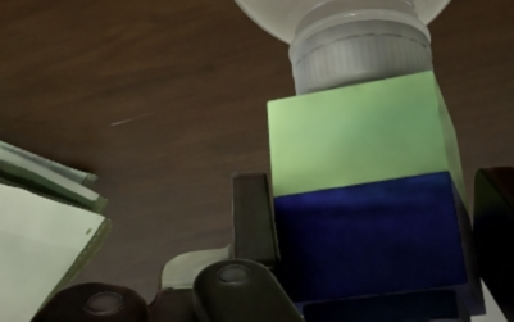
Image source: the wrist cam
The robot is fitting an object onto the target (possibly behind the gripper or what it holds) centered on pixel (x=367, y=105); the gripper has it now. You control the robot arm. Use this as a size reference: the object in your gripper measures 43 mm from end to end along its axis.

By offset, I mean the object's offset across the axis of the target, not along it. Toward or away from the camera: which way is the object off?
Away from the camera

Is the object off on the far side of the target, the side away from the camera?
Yes

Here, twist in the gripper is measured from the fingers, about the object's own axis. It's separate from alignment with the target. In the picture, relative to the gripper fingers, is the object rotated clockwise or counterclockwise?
It's rotated counterclockwise.

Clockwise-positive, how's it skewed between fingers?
-21°
